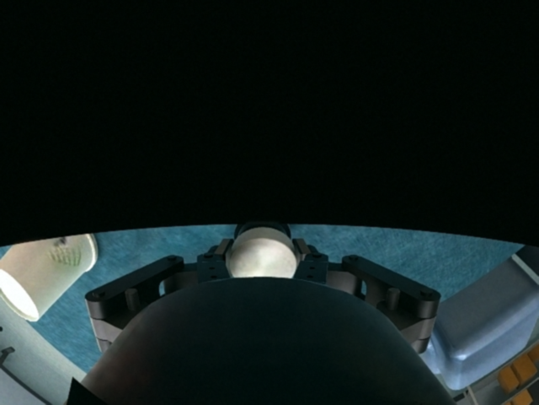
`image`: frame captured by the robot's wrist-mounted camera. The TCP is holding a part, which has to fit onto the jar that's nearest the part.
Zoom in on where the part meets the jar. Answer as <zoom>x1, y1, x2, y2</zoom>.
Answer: <zoom>220, 200, 330, 310</zoom>
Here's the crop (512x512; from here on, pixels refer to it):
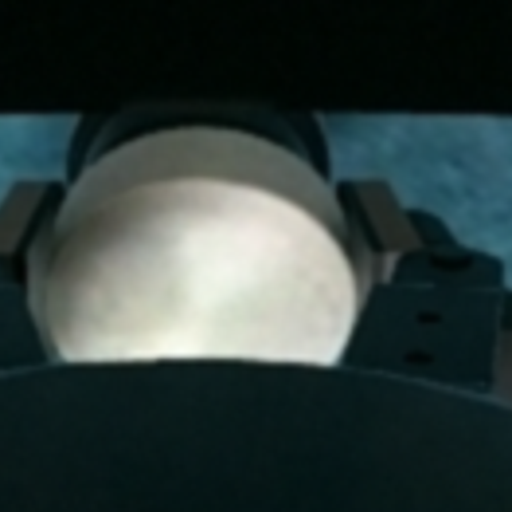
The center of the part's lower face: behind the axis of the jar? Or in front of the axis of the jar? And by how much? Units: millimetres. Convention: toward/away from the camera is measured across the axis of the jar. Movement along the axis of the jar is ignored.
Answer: in front, 2.0 mm
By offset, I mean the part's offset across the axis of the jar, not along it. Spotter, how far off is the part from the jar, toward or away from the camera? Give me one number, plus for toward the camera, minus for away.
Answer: +2.0 mm
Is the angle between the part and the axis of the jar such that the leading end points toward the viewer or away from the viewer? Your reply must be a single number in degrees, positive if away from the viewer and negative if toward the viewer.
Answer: -1.0
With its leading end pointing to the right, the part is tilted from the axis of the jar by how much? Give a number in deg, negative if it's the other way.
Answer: -0.5
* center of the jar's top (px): (197, 226)
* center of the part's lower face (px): (200, 252)
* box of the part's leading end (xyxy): [52, 125, 348, 362]
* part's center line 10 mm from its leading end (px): (200, 299)
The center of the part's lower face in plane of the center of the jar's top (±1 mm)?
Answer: no
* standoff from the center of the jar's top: 8.8 mm
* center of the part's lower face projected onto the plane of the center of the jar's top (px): (201, 215)
